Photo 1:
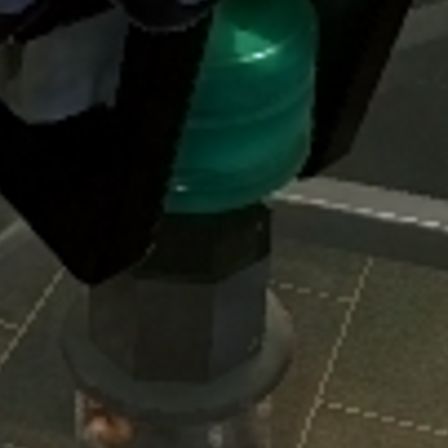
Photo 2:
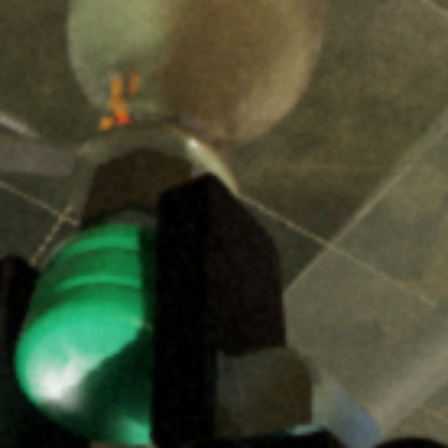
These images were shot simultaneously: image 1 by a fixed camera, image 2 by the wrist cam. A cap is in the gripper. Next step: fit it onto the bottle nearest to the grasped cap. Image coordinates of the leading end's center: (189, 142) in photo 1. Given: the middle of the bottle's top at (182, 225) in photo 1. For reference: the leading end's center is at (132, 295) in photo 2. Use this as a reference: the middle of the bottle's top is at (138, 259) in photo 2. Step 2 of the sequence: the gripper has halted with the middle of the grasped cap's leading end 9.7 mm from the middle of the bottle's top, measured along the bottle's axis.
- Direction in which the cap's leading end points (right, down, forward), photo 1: [-0.07, 0.88, 0.46]
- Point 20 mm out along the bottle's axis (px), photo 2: (115, 356)
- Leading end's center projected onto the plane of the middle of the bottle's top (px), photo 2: (142, 251)
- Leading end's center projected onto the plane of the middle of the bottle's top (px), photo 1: (185, 216)
